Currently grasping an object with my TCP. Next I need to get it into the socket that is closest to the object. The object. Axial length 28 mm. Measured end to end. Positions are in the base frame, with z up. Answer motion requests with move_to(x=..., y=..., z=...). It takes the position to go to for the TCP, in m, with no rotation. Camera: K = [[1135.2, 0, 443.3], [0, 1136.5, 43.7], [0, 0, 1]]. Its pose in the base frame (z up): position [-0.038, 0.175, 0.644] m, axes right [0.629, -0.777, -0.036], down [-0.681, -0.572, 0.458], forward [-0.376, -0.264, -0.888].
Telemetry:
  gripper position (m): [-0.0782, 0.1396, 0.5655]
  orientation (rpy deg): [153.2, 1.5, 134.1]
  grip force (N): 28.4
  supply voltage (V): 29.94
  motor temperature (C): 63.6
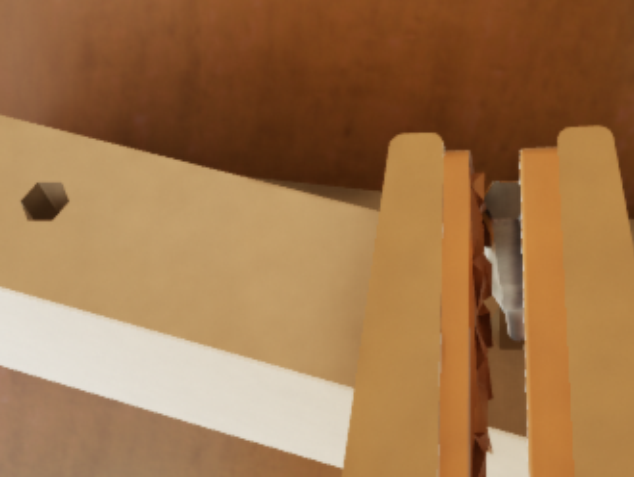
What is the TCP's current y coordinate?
0.1396
